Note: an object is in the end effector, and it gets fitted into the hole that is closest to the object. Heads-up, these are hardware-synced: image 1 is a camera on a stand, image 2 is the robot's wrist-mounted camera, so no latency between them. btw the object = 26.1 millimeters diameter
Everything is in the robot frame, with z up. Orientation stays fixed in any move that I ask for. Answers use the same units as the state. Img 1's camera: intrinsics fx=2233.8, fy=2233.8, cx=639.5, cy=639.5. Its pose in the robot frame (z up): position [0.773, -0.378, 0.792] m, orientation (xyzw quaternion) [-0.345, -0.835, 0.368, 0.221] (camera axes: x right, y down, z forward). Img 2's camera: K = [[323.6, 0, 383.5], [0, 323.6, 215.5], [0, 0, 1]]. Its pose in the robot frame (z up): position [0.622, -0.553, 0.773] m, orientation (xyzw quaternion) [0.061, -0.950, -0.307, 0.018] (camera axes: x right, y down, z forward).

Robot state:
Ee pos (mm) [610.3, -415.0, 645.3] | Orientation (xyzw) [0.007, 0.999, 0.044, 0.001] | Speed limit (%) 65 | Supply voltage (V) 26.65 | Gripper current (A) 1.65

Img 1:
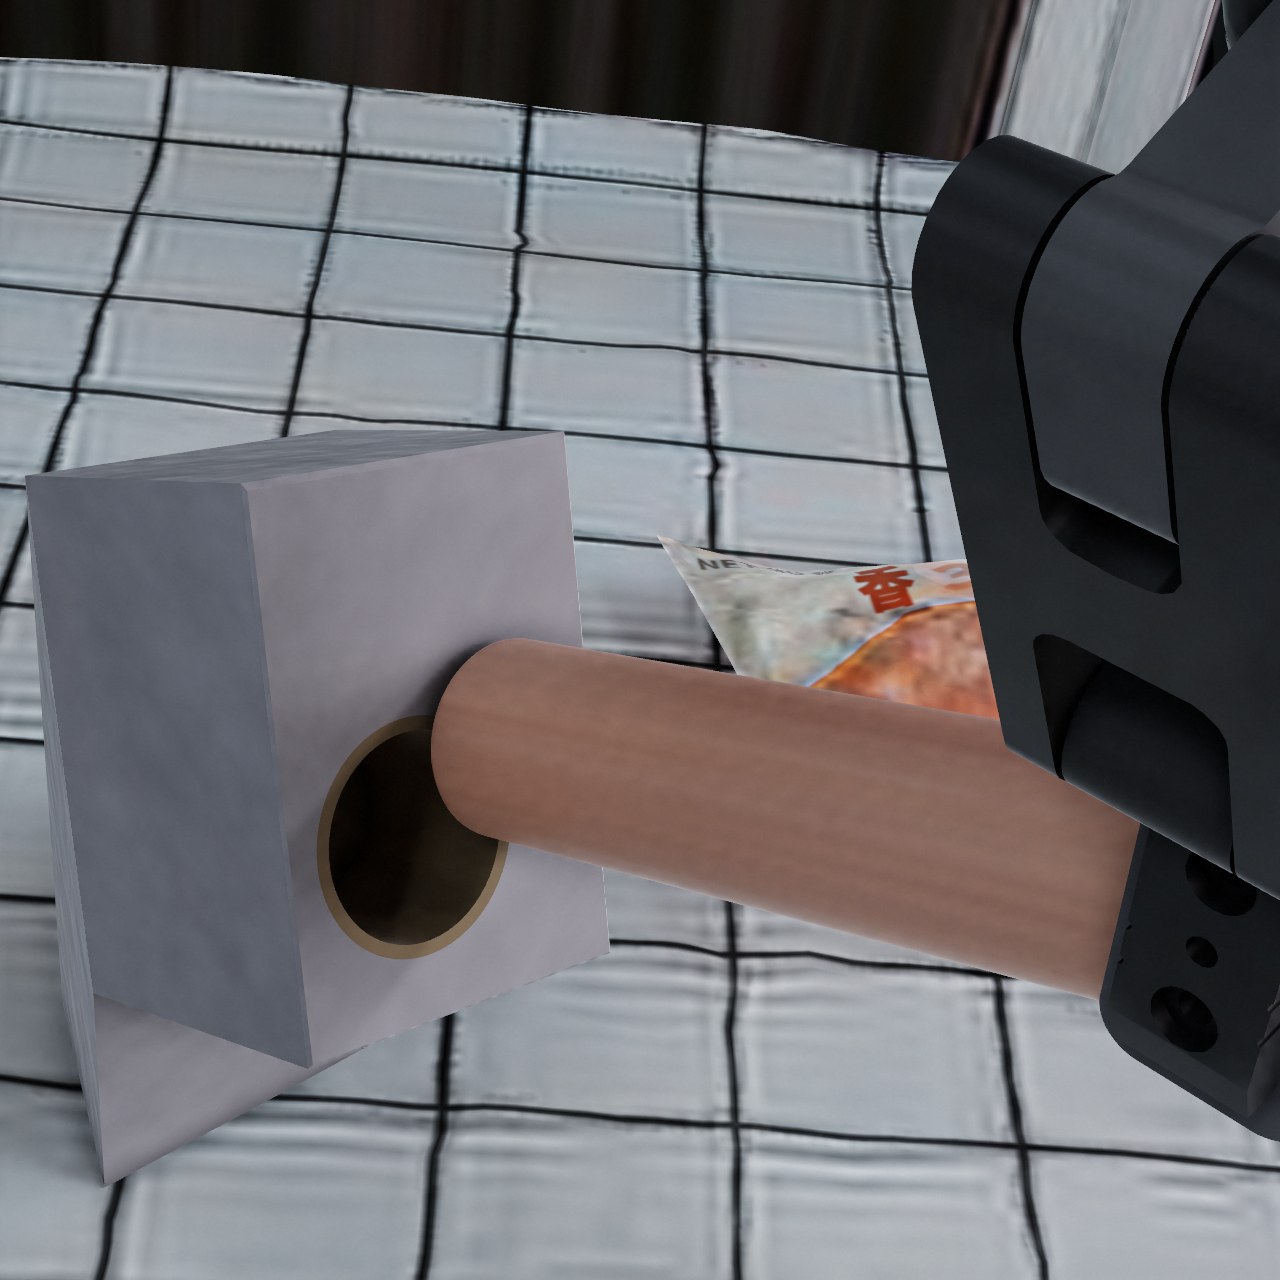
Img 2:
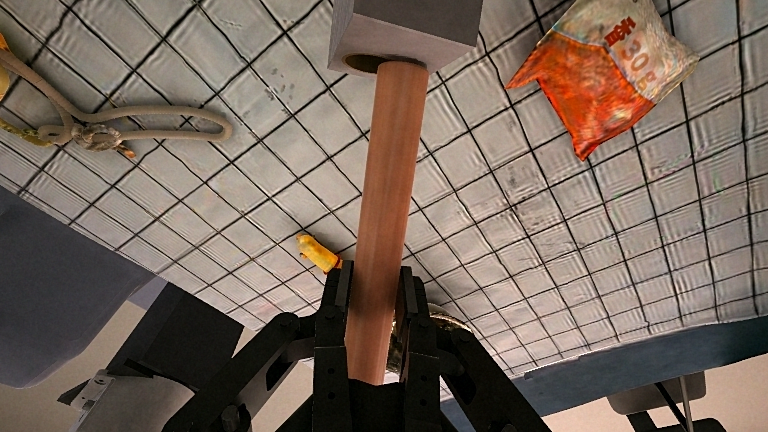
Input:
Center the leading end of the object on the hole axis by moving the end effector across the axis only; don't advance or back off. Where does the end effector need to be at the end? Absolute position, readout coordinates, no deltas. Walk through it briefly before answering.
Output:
Now at [610.3, -415.0, 645.3]
Move by [16.5, 2.9, -5.7]
x: 610.3 + 16.5 = 626.8
y: -415.0 + 2.9 = -412.1
z: 645.3 - 5.7 = 639.6
=> [626.8, -412.1, 639.6]
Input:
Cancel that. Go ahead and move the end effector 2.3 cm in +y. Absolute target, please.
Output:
[610.3, -392.0, 645.3]
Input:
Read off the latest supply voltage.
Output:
26.65 V
